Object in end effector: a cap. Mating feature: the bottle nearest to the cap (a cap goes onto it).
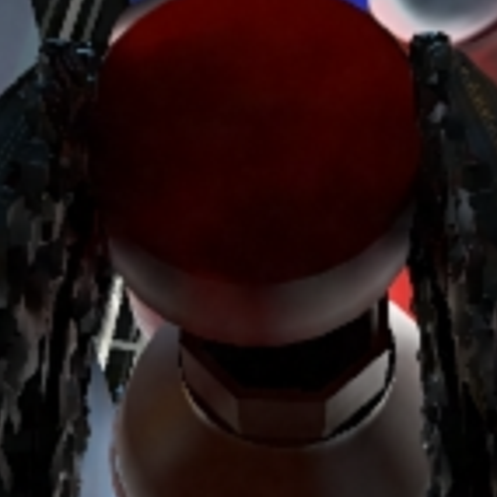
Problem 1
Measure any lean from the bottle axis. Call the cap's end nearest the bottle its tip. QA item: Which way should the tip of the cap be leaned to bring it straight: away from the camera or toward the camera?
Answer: The tip should be leaned 11.8° toward the camera.

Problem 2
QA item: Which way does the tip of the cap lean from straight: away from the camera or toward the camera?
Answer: The tip leans 11.8° away from the camera.

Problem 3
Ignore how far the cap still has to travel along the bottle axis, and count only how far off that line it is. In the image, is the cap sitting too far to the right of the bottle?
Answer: No

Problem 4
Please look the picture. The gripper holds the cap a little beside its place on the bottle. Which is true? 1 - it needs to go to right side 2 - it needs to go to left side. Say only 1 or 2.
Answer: 1

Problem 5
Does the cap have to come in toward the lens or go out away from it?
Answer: out
